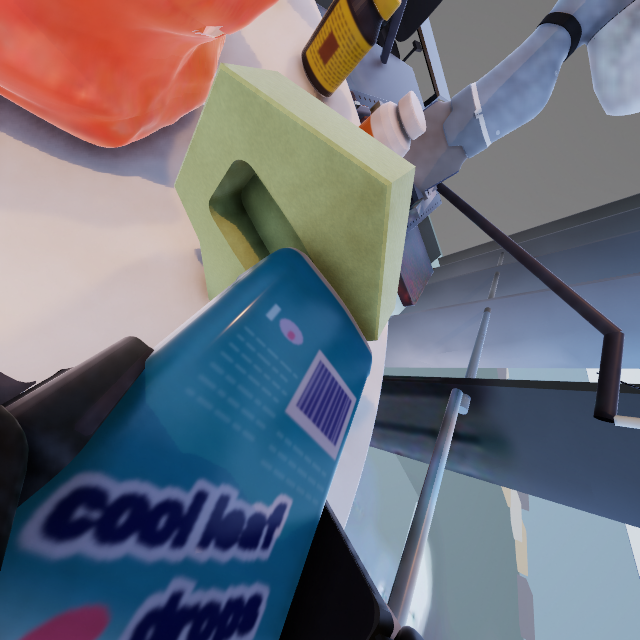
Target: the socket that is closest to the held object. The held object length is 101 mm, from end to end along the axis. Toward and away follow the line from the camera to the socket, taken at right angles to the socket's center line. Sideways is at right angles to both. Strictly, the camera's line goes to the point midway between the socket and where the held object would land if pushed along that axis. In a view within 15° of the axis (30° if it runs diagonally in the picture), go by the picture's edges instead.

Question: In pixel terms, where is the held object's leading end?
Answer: (315, 311)
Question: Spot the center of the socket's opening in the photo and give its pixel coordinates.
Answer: (270, 260)
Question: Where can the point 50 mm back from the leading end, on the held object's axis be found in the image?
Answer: (239, 425)
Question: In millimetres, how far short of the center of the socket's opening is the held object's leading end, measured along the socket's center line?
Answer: 3.7 mm
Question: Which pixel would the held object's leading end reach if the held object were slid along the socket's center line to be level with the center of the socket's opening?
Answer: (320, 306)
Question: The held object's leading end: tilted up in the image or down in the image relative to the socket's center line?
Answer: Up
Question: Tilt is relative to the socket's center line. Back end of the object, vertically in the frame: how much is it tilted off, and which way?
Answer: 6°, down
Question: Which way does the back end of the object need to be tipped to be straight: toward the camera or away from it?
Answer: The back end needs to be tipped away from the camera.
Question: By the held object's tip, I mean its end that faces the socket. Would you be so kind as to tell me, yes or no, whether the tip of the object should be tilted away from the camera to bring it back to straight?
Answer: No
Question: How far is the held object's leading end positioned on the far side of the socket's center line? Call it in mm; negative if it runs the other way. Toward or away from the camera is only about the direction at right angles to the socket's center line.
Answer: -5.1
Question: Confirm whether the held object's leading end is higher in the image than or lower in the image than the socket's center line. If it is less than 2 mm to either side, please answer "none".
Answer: Lower
